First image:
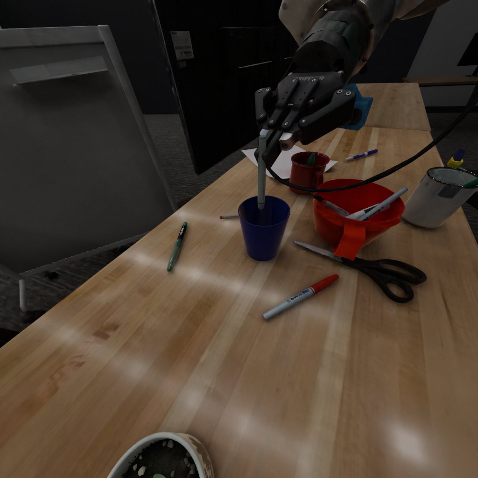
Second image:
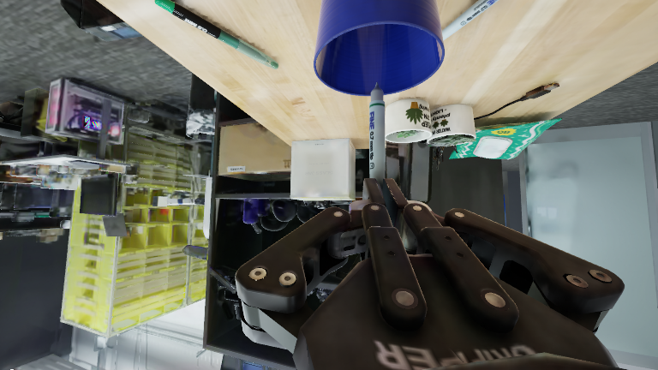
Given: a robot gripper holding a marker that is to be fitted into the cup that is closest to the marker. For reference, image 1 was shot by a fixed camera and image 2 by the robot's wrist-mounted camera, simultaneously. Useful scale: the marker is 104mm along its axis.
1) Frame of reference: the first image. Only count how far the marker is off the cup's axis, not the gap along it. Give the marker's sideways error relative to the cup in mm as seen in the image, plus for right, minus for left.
-4.2 mm
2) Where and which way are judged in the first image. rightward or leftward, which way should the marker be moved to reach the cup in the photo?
rightward
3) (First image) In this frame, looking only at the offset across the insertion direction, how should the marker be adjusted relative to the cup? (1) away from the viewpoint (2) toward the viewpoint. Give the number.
1
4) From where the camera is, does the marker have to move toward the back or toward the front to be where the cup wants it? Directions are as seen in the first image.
back
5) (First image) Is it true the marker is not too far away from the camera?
Yes
